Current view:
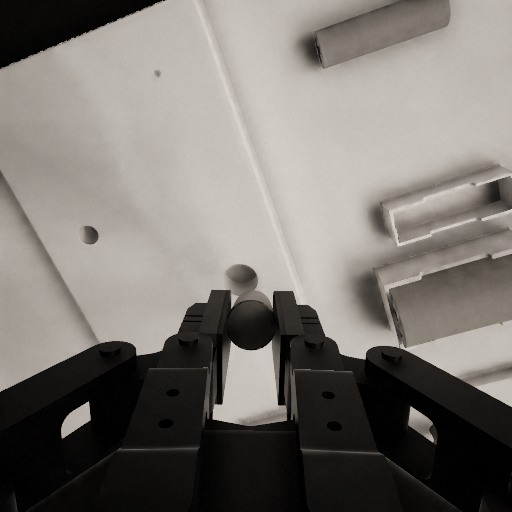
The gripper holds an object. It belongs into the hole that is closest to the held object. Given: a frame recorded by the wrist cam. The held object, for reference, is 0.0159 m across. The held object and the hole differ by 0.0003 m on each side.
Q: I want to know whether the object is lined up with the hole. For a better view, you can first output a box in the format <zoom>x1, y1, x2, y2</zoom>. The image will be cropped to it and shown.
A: <zoom>100, 210, 370, 480</zoom>
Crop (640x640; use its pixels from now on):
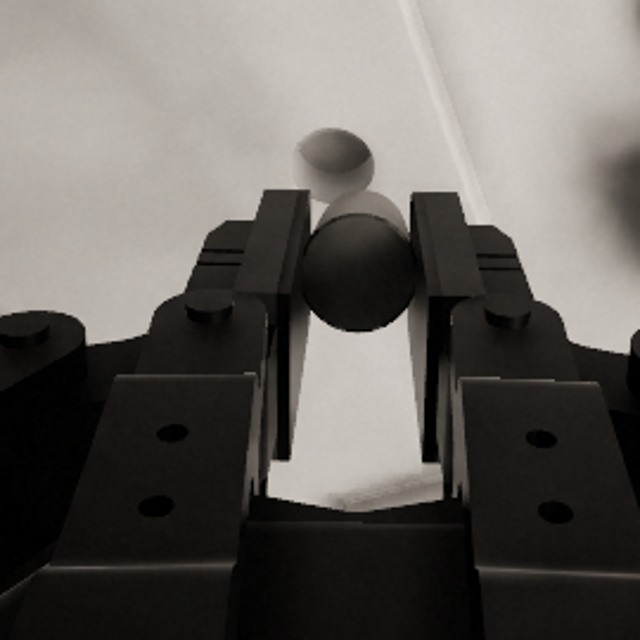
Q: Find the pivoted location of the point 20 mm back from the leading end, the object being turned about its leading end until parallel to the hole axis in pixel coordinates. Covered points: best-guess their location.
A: (358, 297)
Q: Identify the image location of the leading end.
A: (362, 234)
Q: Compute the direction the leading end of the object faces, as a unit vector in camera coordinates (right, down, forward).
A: [0.00, 0.01, 1.00]
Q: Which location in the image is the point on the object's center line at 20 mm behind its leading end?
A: (361, 247)
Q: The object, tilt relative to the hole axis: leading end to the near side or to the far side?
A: Far side
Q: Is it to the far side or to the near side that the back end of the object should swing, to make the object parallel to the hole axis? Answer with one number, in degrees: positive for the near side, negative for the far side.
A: -24.2
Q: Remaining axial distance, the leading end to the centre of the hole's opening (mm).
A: 26.0 mm
